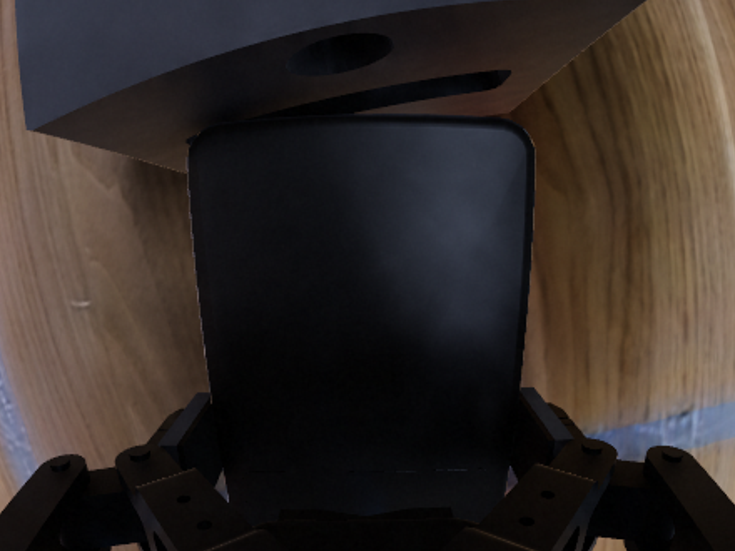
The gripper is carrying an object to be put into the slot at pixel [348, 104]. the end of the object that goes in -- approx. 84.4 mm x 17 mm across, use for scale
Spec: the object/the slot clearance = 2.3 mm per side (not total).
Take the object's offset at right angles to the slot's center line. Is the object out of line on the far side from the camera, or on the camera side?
On the camera side, 14.8 mm.

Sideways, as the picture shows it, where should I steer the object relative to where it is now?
Further left

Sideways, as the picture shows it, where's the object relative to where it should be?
Too far right

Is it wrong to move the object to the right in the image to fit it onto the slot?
Yes

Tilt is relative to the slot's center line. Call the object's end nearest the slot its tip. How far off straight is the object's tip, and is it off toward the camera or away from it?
7°, toward the camera

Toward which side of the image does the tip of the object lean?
Right

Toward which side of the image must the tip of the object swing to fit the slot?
Left
